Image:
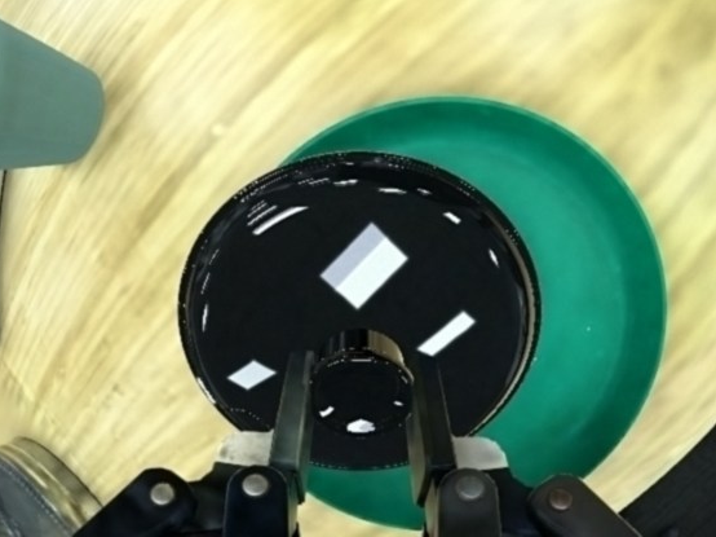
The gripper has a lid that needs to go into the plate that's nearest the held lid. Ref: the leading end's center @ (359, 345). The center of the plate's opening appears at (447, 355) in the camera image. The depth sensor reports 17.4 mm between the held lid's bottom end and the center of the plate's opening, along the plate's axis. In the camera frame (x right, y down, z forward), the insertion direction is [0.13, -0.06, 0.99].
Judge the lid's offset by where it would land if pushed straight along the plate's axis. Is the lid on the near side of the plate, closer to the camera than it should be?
Yes
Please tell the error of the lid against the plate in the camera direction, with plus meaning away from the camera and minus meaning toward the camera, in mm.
-8 mm
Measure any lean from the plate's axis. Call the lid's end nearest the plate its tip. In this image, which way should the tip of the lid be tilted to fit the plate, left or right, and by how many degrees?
Right, 9 degrees
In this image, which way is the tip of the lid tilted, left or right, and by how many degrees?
Left, 9 degrees
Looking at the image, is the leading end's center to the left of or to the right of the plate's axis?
left
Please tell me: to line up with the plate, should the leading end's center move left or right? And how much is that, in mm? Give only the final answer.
30 mm right
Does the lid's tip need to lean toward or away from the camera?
It needs to lean away from the camera.
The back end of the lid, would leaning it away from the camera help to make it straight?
No
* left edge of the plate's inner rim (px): (217, 326)
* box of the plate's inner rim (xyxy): [218, 102, 662, 528]
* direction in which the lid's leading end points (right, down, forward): [-0.01, -0.26, 0.96]
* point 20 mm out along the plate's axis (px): (451, 378)
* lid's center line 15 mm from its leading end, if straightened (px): (352, 363)
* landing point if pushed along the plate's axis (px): (366, 328)
